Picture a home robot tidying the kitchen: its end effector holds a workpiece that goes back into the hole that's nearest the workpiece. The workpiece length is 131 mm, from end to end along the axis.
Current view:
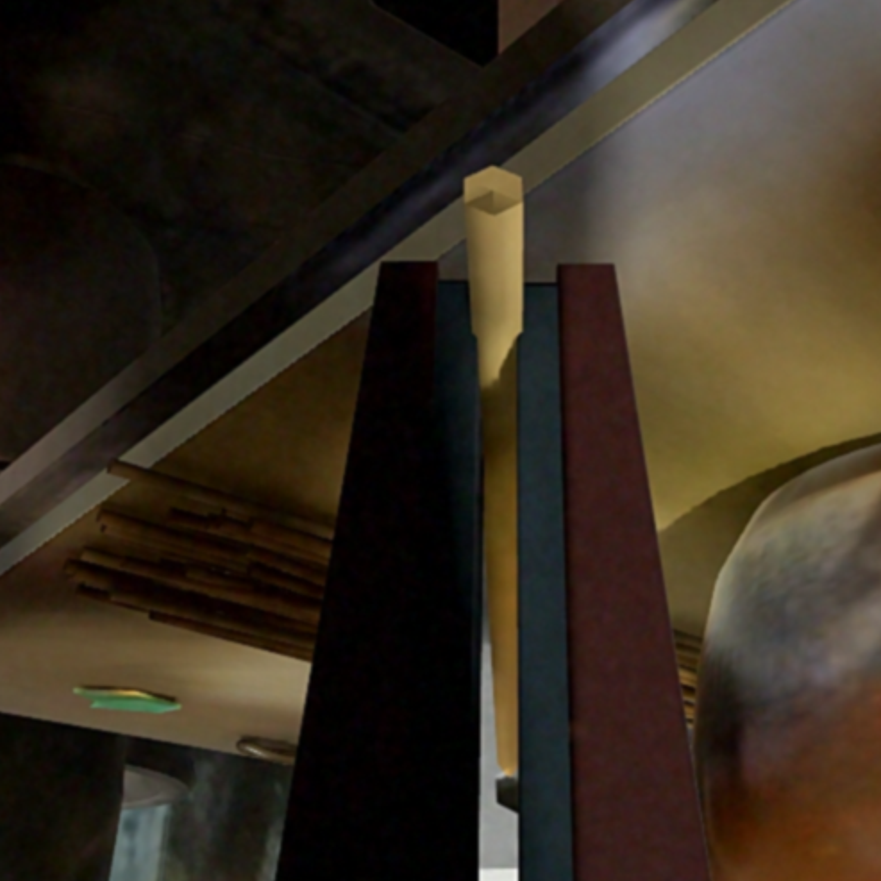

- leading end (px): (509, 772)
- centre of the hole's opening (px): (520, 788)
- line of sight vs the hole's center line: 11 deg
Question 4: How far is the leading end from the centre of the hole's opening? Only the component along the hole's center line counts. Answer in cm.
Can't tell exactly when looking along the axis: roughly 0.8 to 3 cm. A look from the side would help.
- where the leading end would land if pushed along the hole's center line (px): (507, 790)
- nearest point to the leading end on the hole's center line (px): (523, 770)
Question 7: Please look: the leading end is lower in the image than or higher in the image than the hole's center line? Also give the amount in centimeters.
0.0 cm
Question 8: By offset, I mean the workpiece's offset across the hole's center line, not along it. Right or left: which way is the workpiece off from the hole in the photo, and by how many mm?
Left, 2 mm
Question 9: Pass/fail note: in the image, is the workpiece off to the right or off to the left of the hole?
Off to the left
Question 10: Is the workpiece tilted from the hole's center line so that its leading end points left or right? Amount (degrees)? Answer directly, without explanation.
right, 1 deg
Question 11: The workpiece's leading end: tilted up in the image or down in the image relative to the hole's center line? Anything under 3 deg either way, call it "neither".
down
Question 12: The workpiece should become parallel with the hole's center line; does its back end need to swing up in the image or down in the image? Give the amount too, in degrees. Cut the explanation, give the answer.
down, 4 deg
